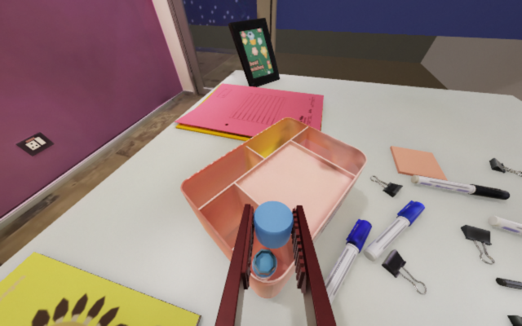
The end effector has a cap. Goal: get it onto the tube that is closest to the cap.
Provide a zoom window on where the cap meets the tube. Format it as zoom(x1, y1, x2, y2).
zoom(230, 190, 330, 290)
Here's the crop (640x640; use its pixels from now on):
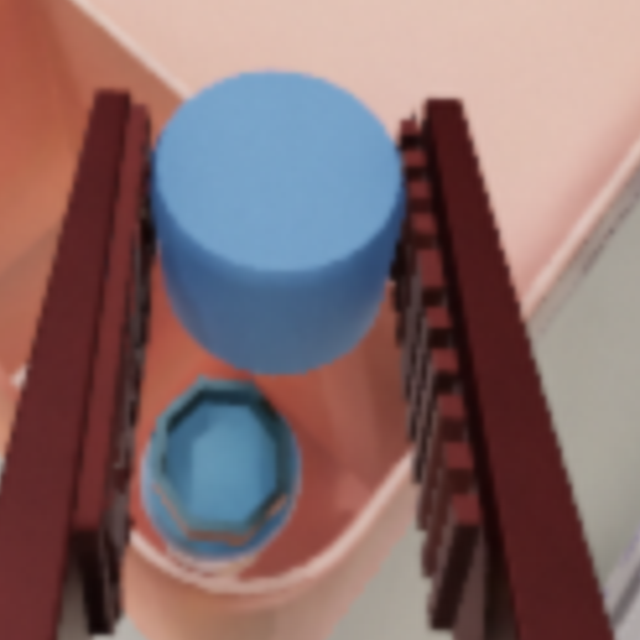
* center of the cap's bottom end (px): x=272, y=275
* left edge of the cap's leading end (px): x=165, y=276
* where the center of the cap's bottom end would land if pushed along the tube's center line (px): x=259, y=389

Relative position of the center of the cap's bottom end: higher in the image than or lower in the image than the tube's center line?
higher

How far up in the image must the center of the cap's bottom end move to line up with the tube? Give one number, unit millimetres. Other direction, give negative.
-8.2

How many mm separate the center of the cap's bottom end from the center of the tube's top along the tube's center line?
Unclear when looking along the axis: about 32 to 51 mm. A side view would help.
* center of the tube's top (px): x=222, y=451

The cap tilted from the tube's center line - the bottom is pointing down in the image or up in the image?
down

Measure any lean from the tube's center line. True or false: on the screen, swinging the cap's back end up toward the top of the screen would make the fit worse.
True

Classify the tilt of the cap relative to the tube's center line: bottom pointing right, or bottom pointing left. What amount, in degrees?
0.5 degrees right
